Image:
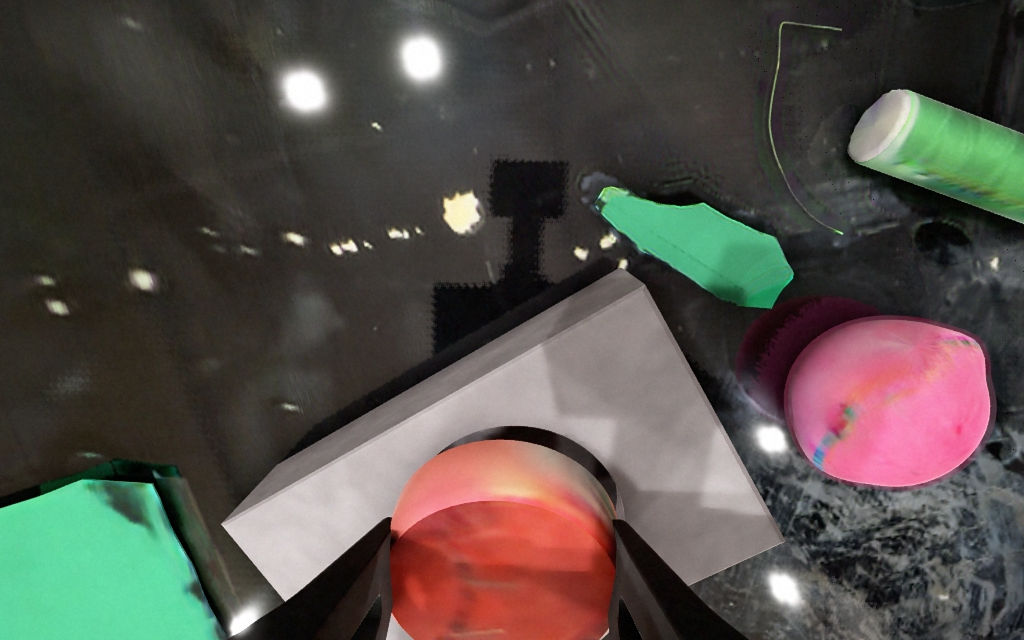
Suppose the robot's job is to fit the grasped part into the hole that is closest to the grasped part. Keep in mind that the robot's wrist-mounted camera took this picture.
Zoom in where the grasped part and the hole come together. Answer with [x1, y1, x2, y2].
[270, 260, 650, 640]
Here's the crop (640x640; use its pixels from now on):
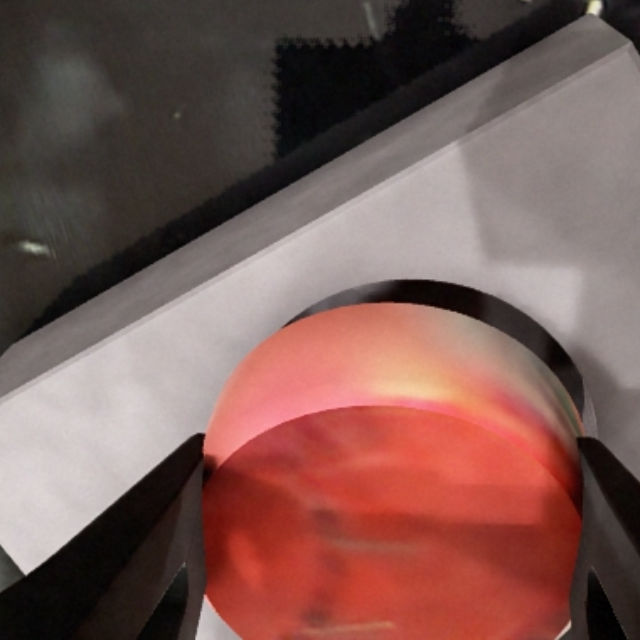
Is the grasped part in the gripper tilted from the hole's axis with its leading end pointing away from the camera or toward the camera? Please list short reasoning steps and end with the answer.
If it were straight, the grasped part would be seen about 37° from end-on
It's seen about 45° from end-on
Its tail end leans 45 - 37 = 8° away from the camera, so its leading end points toward the camera
=> Toward
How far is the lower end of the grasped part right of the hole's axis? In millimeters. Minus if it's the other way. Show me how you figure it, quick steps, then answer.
Leading end at (397, 449), hole at (414, 446)
Gap along the axis ≈ 6.2 mm
Pushed straight in, it lands at (399, 422)
Its miss has a component of 16.2 px left
Scale that way ≈ 6.71 px/mm
Offset = 16.2 / 6.71 = 2.4 mm
=> -2.4
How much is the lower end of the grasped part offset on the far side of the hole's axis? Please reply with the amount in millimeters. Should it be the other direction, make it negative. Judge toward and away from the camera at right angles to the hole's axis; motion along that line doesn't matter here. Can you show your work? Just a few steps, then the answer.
Leading end at (397, 449), hole at (414, 446)
Gap along the axis ≈ 6.2 mm
Pushed straight in, it lands at (399, 422)
Its miss has a component of 22.8 px toward the camera
Scale that way ≈ 5.87 px/mm
Offset = 22.8 / 5.87 = 3.9 mm
=> -3.9
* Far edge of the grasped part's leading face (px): (391, 579)
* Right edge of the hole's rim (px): (596, 457)
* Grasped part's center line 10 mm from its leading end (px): (392, 508)
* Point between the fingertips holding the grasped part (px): (392, 474)
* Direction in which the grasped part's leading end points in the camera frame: [0.05, -0.37, 0.93]
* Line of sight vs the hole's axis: 36 degrees
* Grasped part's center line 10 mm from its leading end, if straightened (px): (393, 499)
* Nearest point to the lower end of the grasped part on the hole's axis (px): (413, 474)
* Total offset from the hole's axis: 4.6 mm
